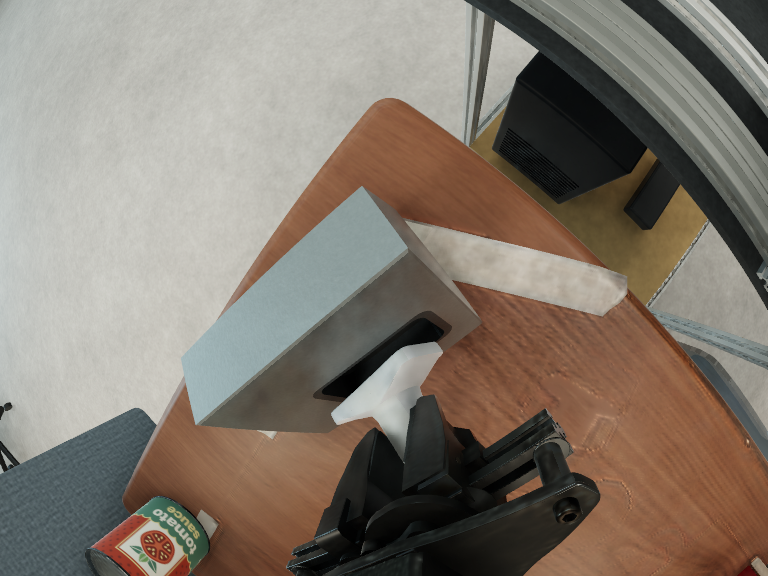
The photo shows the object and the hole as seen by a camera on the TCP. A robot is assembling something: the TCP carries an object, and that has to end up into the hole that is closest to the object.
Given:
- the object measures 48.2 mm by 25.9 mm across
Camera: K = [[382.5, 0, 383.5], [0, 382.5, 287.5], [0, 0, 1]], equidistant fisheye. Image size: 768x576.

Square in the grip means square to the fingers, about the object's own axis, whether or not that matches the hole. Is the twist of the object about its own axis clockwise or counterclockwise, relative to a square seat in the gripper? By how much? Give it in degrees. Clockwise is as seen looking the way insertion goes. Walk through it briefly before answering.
Across its leading end, its midline runs from [348, 409] to [421, 342]
Square in the fingers, that would run from [340, 411] to [428, 342]
So it's rolled about 12° counterclockwise
Final answer: counterclockwise, 12°

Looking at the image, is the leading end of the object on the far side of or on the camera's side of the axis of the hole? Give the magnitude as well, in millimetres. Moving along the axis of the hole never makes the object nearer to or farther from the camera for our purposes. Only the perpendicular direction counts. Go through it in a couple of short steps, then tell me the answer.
Leading end at [381, 379], hole at [384, 362]
Gap along the axis ≈ 5.6 mm
Pushed straight in, it lands at [375, 368]
Its miss has a component of 0.5 px away from the camera
Scale that way ≈ 0.96 px/mm
Offset = 0.5 / 0.96 = 0.5 mm
Final answer: far side, 0.5 mm

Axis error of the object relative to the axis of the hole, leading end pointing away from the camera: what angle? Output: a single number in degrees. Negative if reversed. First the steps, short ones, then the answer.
If it were straight, the object would be seen about 69° from end-on
It's seen about 75° from end-on
Its tail end leans 75 - 69 = 6° away from the camera, so its leading end points towards the camera
Final answer: -6

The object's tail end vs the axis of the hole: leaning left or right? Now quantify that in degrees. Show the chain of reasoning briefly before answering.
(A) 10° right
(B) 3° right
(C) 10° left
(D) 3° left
Leading end at [381, 379]
10 mm back along its center line: [395, 400]
If it were straight, that would be at [393, 401]
The difference has a component of 1.6 px right
At about 2.61 px/mm, that's 1.6 / 2.61 = 0.6 mm
Its tail end leans asin(0.6 / 10) = 3° that way, so its leading end points left
Final answer: B

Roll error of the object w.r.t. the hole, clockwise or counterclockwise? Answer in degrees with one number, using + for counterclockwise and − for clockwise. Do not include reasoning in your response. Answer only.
17

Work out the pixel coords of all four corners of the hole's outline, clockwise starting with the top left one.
[316, 393], [420, 314], [447, 332], [356, 399]

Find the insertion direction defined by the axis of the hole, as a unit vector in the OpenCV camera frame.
[-0.45, -0.72, 0.53]

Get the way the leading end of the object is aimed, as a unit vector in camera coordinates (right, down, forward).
[-0.51, -0.74, 0.44]

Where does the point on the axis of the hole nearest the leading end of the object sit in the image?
[390, 374]
